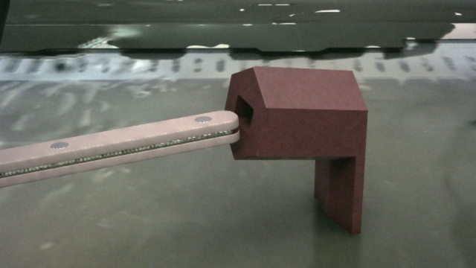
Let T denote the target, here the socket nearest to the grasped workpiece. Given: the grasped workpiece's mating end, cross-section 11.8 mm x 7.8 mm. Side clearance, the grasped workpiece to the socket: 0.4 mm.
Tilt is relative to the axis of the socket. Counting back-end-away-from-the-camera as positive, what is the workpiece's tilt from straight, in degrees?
6 degrees
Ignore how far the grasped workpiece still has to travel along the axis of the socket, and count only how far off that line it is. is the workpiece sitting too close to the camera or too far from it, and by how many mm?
too far from the camera, 1.4 mm
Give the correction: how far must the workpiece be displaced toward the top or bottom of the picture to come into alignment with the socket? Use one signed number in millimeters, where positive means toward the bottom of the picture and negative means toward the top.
-3.4 mm
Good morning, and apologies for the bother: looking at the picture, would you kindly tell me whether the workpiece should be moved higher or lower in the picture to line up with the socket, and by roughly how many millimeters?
Higher, by 3.4 mm
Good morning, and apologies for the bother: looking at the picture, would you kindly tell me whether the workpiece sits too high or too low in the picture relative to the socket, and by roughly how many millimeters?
Too low, by 3.4 mm
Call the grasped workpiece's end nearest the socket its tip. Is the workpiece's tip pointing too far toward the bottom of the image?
No
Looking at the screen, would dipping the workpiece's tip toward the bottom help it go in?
Yes
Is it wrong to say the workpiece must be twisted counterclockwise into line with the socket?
Yes
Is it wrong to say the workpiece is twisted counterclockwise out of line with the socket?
No
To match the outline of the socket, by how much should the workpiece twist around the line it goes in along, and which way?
Clockwise, 7°.
